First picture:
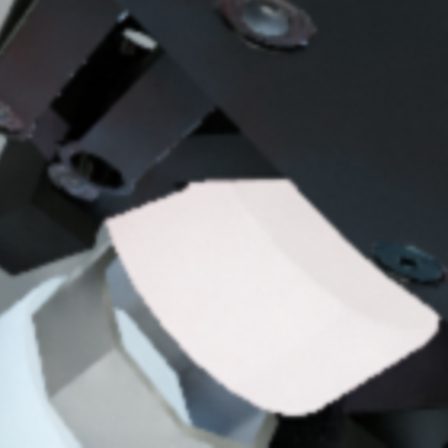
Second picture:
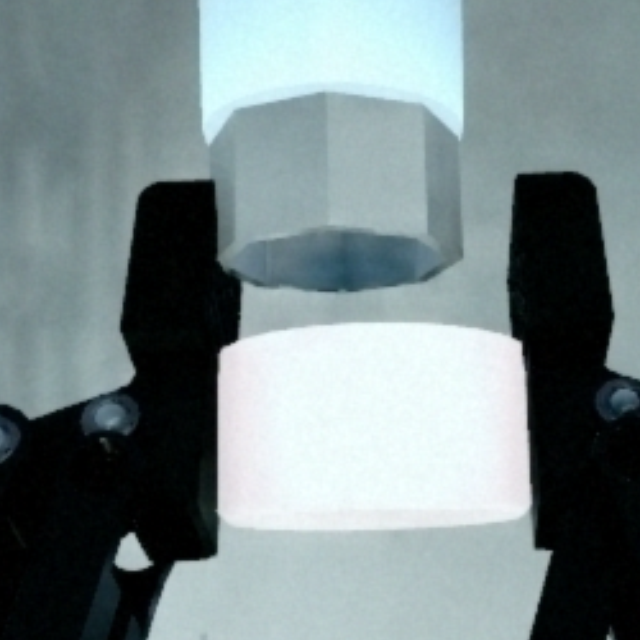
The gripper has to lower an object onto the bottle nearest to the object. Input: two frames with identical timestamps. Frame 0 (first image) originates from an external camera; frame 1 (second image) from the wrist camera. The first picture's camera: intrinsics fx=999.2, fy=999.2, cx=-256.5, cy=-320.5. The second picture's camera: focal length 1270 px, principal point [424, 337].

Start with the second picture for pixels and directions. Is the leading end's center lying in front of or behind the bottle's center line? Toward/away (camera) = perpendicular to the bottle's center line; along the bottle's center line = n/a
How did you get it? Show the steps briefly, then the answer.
The second picture: leading end at [372, 356], bottle at [337, 262]
The first picture: leading end at [214, 262], bottle at [186, 336]
Let g be the gap along the axis, d the offset away from the second picture's camera, and s the offset to the right in the second picture
s ≈ 3.2 mm
In the second picture it looks 9.3 mm out along the axis: 0.96 g + 0.27 d = 9.3
In the first picture it looks -3.8 mm across the axis (down is positive): -0.5 d - 0.87 s = -3.8
Solving: g = 9.1 mm, d = 2.0 mm
Answer: behind
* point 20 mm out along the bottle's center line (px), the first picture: [308, 245]
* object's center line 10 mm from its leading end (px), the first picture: [274, 216]
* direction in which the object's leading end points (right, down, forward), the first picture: [-0.45, 0.77, 0.45]
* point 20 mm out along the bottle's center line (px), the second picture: [341, 466]
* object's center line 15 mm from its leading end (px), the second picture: [375, 510]
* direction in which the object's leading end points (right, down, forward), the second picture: [-0.03, -0.98, 0.21]
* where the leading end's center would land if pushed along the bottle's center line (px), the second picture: [370, 266]
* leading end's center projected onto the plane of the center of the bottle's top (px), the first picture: [163, 302]
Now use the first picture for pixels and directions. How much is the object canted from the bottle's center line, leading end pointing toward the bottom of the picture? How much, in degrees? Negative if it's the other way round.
0
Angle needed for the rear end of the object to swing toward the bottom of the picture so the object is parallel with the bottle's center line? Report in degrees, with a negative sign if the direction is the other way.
0
